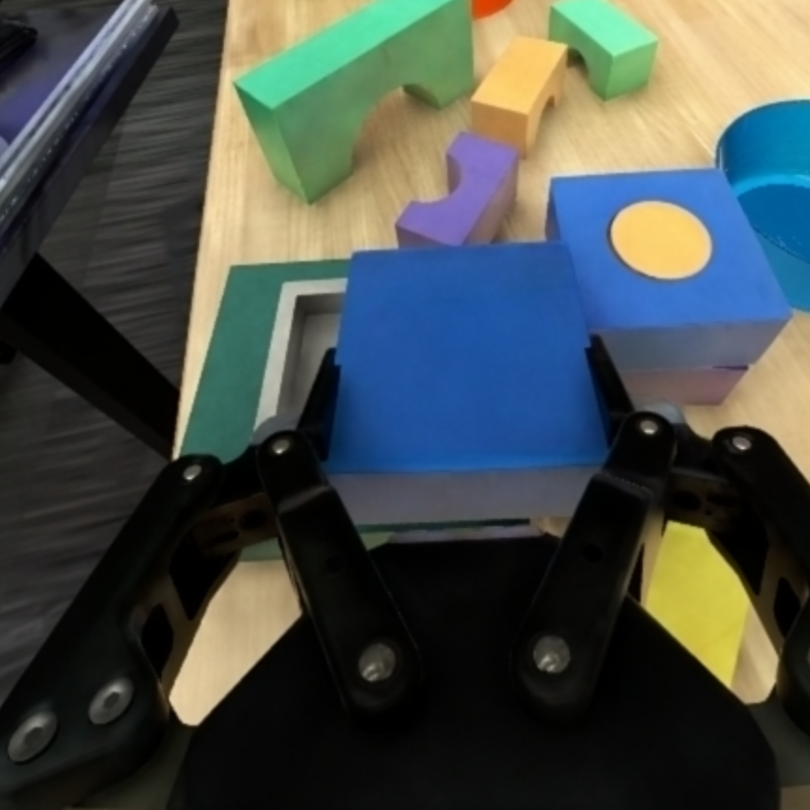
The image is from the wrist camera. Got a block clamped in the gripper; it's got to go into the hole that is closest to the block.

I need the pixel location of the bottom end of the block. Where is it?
[467, 400]
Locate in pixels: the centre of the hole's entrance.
[379, 375]
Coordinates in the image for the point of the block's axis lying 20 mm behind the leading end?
[464, 368]
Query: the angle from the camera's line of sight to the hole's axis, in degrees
26
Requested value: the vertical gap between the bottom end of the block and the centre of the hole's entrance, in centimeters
2.74
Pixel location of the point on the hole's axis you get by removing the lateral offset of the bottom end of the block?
[367, 343]
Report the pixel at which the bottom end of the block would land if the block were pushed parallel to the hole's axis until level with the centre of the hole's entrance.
[470, 429]
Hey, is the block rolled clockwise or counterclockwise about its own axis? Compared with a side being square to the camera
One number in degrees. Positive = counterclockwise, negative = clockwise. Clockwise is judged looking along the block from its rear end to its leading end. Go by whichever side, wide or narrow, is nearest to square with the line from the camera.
-2
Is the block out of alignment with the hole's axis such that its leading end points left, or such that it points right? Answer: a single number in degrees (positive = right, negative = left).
-2
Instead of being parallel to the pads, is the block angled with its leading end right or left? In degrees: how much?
1 degree left
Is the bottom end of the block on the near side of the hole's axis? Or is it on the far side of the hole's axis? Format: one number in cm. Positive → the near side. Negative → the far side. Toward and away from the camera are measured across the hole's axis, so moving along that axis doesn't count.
3.16
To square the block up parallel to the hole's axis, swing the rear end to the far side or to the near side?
near side
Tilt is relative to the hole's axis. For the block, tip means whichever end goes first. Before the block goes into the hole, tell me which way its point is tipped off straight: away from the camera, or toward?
Toward
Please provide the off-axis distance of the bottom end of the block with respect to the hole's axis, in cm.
4.28
